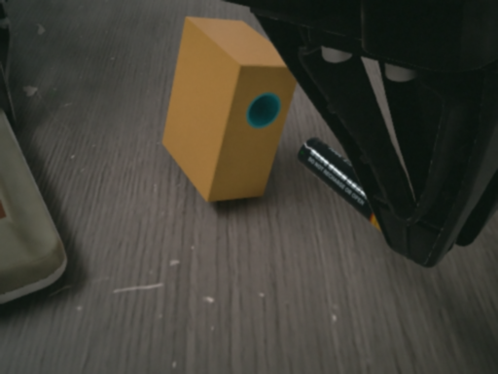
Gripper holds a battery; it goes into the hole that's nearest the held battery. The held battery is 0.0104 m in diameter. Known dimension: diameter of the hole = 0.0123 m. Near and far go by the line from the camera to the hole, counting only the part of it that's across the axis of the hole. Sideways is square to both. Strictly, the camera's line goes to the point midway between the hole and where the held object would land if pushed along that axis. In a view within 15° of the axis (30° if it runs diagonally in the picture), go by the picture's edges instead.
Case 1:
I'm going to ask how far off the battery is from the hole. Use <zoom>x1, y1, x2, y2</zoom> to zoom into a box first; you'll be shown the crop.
<zoom>220, 50, 380, 210</zoom>
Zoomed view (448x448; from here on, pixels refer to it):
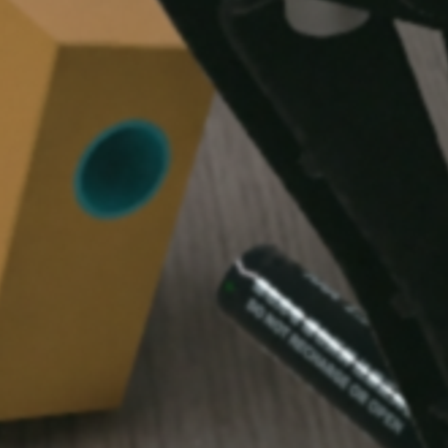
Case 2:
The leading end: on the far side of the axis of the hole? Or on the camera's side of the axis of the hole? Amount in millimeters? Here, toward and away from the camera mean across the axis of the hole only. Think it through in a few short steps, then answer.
Leading end at (245, 276), hole at (122, 170)
Gap along the axis ≈ 27.5 mm
Pushed straight in, it lands at (128, 167)
Its miss has a component of 2.3 px away from the camera
Scale that way ≈ 5.71 px/mm
Offset = 2.3 / 5.71 = 0.4 mm
=> Far side, 0.4 mm
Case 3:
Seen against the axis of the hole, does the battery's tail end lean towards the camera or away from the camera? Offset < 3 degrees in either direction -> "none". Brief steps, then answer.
If it were straight, the battery would be seen about 48° from end-on
It's seen about 60° from end-on
Its tail end leans 60 - 48 = 12° away from the camera, so its leading end points towards the camera
=> Away
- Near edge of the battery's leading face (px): (229, 260)
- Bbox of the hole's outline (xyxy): [80, 127, 163, 212]
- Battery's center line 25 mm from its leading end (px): (398, 402)
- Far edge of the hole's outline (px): (147, 193)
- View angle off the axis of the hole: 43 degrees
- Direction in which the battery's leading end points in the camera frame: [-0.62, -0.58, 0.52]
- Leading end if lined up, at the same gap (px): (239, 279)
